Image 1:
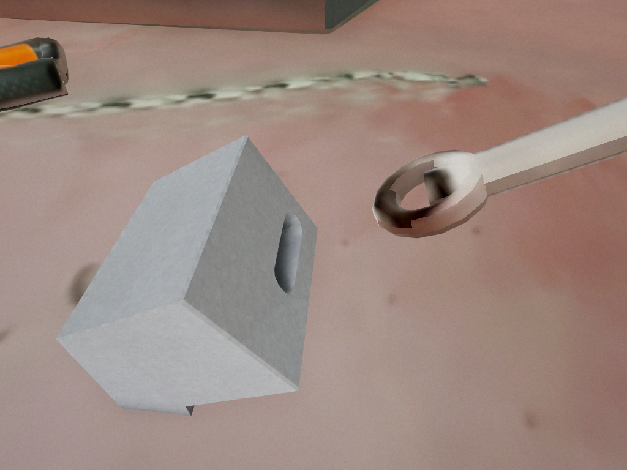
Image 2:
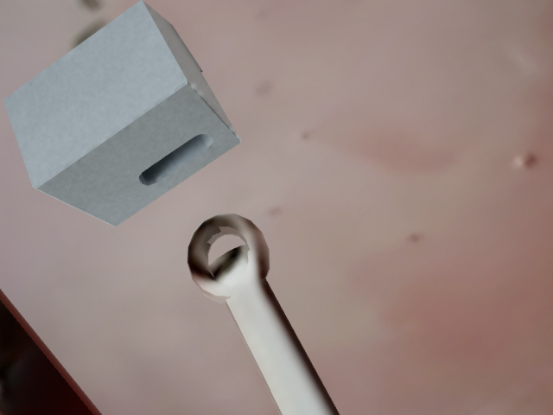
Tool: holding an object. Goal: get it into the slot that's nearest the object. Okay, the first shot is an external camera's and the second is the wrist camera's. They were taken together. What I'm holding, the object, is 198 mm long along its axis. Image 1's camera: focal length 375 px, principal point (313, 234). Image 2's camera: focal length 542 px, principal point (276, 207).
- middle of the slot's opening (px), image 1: (289, 249)
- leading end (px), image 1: (372, 211)
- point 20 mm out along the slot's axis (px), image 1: (350, 229)
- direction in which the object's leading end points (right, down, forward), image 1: [-0.87, 0.29, 0.40]
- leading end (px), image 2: (206, 219)
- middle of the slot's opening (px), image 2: (175, 159)
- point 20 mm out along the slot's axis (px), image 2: (198, 204)
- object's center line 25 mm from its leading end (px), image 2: (240, 285)
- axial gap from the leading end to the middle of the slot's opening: 28 mm
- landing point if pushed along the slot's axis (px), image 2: (174, 155)
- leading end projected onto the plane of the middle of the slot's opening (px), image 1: (285, 241)
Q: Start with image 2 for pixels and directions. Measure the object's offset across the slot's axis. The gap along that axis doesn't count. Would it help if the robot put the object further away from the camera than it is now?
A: Yes
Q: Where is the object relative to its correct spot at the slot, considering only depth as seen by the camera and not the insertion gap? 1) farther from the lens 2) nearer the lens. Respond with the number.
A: 2
